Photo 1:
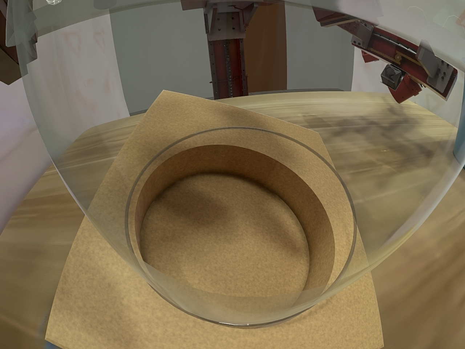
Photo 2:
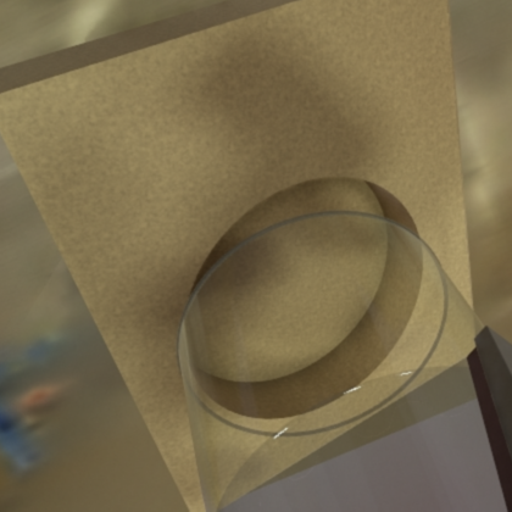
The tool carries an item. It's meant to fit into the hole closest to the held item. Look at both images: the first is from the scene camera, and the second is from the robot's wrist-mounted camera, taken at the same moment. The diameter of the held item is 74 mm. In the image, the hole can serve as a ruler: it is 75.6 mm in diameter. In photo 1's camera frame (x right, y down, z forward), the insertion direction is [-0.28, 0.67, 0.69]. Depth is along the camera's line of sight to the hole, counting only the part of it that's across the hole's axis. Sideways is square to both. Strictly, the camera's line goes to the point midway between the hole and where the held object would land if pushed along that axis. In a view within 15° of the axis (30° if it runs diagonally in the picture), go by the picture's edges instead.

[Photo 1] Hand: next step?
Tilt the item's rear end 12° right and 8° to the far side, pivoting on its leading end. Move the item 4.0 mm right and 2.6 mm to the far side. Then slide it straight in.
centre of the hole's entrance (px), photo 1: [247, 215]
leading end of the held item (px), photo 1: [244, 197]
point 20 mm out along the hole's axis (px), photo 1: [271, 177]
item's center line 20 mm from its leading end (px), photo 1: [250, 146]
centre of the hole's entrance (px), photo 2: [315, 305]
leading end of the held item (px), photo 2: [319, 333]
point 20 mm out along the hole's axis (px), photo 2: [353, 342]
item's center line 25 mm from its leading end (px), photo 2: [348, 402]
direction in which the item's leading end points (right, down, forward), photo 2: [-0.27, -0.47, 0.84]
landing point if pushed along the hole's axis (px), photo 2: [301, 314]
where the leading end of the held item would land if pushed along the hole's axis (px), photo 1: [234, 215]
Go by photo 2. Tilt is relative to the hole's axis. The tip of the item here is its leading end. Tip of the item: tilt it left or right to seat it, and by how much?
Left by 14°
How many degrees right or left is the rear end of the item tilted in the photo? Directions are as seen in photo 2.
14° left.
